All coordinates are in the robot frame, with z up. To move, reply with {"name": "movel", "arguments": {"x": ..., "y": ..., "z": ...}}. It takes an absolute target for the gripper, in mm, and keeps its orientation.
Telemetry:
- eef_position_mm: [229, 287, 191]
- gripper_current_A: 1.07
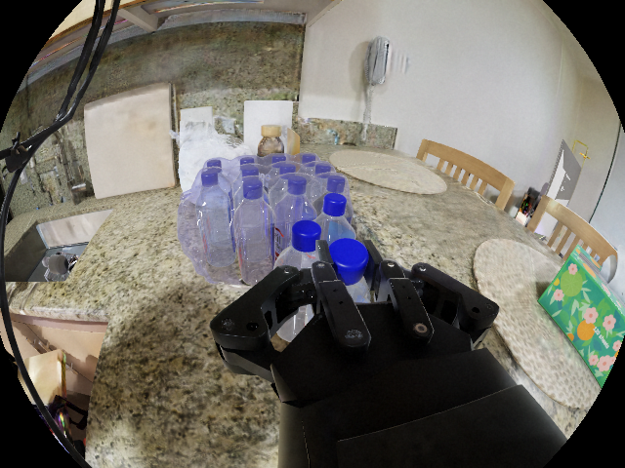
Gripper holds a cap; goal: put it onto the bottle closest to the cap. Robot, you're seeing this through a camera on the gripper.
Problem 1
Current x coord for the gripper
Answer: 229
